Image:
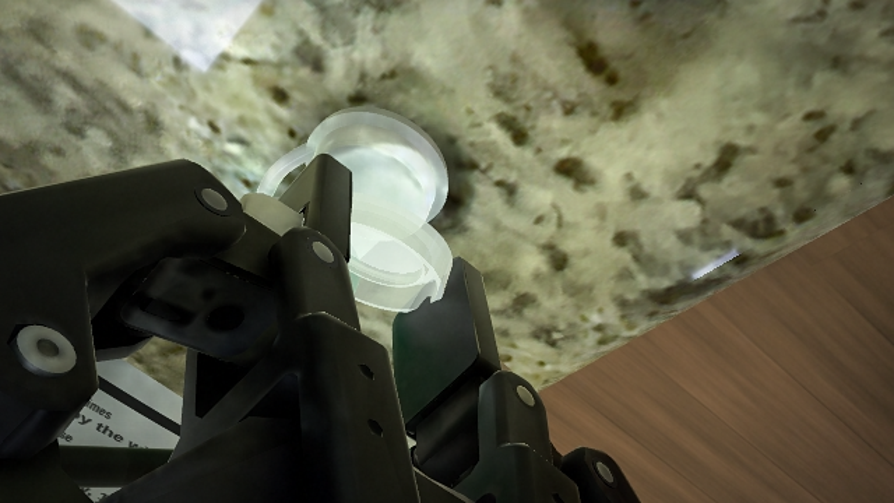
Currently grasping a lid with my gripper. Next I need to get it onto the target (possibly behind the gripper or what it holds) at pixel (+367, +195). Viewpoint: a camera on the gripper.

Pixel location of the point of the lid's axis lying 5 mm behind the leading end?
[371, 259]
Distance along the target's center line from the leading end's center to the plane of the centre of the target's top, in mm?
10 mm
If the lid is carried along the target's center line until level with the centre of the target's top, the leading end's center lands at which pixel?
[391, 210]
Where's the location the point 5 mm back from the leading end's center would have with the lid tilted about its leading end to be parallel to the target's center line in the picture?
[374, 255]
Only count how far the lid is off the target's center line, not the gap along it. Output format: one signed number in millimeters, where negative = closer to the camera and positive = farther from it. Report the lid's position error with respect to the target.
1
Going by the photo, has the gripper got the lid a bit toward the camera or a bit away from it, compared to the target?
A bit away from the camera, 1 mm.
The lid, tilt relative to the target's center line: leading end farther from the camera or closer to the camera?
Closer
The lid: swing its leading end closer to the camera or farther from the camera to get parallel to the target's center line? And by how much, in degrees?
Farther, 18°
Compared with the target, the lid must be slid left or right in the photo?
Left
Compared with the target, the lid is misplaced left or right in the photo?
Right
